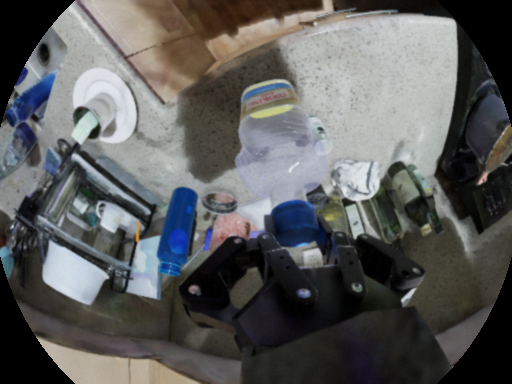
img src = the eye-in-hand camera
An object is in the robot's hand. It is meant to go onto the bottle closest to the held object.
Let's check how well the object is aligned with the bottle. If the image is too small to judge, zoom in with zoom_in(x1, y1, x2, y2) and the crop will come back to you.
zoom_in(240, 160, 340, 260)
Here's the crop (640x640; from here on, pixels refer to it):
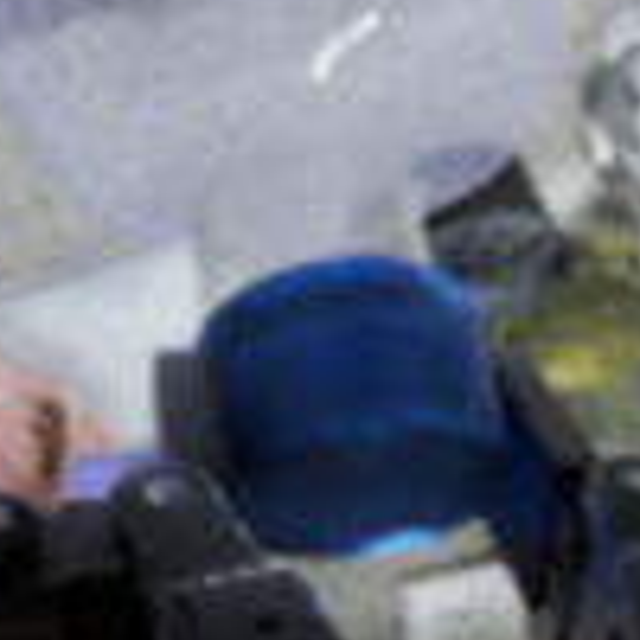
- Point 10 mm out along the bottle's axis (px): [324, 365]
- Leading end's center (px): [335, 337]
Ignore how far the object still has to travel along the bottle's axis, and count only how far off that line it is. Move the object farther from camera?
Yes
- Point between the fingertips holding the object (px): [336, 405]
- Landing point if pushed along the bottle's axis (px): [329, 293]
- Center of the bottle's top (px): [317, 308]
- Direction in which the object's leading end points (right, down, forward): [-0.02, -0.78, 0.62]
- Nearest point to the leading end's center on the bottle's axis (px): [322, 351]
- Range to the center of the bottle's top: 17.6 cm
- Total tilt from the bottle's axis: 1 deg
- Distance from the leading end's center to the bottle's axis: 4.3 mm
